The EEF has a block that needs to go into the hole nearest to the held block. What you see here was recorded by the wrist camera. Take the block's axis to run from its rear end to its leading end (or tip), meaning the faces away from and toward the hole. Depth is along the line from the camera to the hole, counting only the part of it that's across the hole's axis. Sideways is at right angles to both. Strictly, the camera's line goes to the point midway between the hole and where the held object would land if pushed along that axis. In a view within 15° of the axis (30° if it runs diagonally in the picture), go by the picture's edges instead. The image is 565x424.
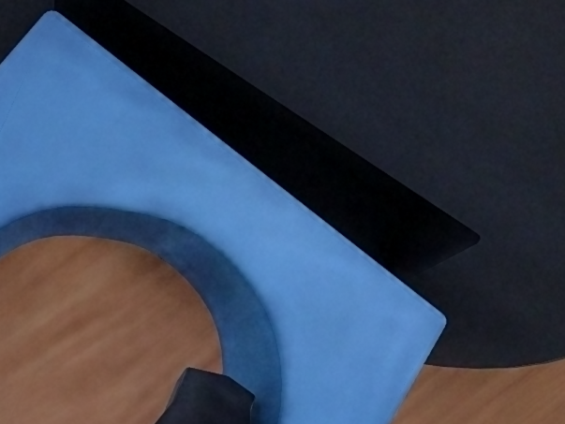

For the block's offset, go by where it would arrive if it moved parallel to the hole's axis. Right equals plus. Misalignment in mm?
1.7 mm
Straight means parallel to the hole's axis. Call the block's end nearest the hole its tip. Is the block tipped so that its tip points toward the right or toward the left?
Its tip points toward the right.
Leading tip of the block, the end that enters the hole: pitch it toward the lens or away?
Away
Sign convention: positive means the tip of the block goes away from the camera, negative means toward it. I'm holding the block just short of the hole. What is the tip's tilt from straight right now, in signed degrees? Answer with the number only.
-10
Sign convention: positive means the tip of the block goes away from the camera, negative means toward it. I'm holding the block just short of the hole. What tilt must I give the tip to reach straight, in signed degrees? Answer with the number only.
10
